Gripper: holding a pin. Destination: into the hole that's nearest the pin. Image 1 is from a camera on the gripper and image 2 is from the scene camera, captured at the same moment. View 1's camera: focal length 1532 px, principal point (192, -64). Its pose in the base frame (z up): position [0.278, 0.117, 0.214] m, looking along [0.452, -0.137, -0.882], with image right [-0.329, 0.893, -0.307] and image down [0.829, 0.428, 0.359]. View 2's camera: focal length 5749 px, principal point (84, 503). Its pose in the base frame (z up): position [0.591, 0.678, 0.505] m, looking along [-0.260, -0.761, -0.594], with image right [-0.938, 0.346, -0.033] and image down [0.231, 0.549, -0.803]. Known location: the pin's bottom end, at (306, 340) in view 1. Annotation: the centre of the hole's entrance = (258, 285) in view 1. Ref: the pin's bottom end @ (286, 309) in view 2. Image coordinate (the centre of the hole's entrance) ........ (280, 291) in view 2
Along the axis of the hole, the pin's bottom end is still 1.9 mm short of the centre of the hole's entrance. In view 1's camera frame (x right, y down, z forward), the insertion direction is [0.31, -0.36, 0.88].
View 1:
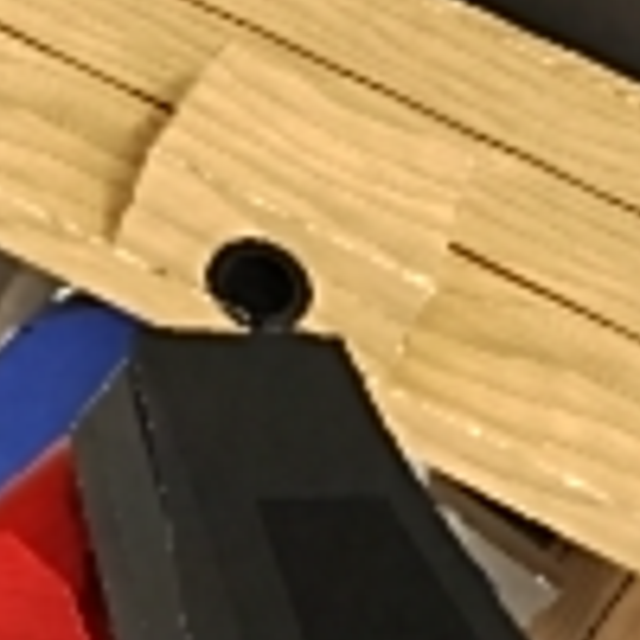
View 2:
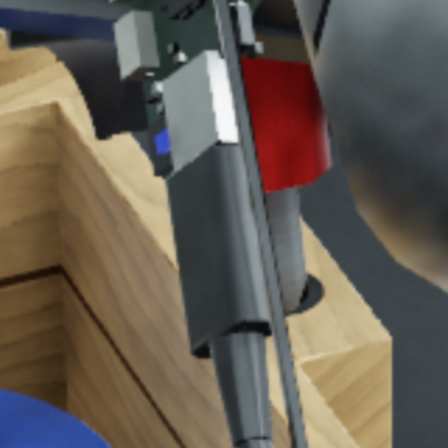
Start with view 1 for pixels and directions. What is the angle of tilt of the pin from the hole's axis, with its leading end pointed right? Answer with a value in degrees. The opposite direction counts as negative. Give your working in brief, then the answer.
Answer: Leading end at (306, 340)
30 mm back along its center line: (132, 505)
If it were straight, that would be at (215, 563)
The difference has a component of 100.0 px left
At about 12.64 px/mm, that's 100.0 / 12.64 = 7.9 mm
Its rear end leans asin(7.9 / 30) = 15° that way, so its leading end points right
=> 15

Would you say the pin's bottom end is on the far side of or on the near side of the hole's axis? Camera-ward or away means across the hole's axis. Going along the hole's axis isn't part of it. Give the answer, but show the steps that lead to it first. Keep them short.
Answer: View 1: leading end at (306, 340), hole at (258, 285)
View 2: leading end at (286, 309), hole at (280, 291)
Let g be the gap along the axis, d the offset away from view 1's camera, and s the offset to the right in view 1
s ≈ 6.3 mm
In view 1 it looks 2.6 mm out along the axis: 0.61 g + 0.79 d - 0.03 s = 2.6
In view 2 it looks -2.2 mm out along the axis: 0.82 g - 0.22 d - 0.52 s = -2.2
Solving: g = 1.9 mm, d = 2.1 mm
=> far side

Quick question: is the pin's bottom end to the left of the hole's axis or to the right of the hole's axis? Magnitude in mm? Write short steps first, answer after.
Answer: Leading end at (306, 340), hole at (258, 285)
Gap along the axis ≈ 1.9 mm
Pushed straight in, it lands at (311, 329)
Its miss has a component of 65.7 px right
Scale that way ≈ 10.34 px/mm
Offset = 65.7 / 10.34 = 6.4 mm
=> 6.4 mm right
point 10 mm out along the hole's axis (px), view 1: (229, 346)
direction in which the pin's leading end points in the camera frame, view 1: [0.53, -0.23, 0.82]
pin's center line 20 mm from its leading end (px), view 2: (269, 158)
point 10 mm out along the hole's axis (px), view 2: (279, 226)
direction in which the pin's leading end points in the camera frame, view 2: [0.12, 0.92, 0.37]
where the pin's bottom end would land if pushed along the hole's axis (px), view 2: (286, 321)

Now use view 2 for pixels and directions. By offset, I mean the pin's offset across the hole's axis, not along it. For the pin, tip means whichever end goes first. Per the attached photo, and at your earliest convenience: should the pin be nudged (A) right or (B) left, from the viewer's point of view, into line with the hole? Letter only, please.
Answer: B

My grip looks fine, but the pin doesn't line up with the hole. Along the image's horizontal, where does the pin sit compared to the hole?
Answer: To the right of it.
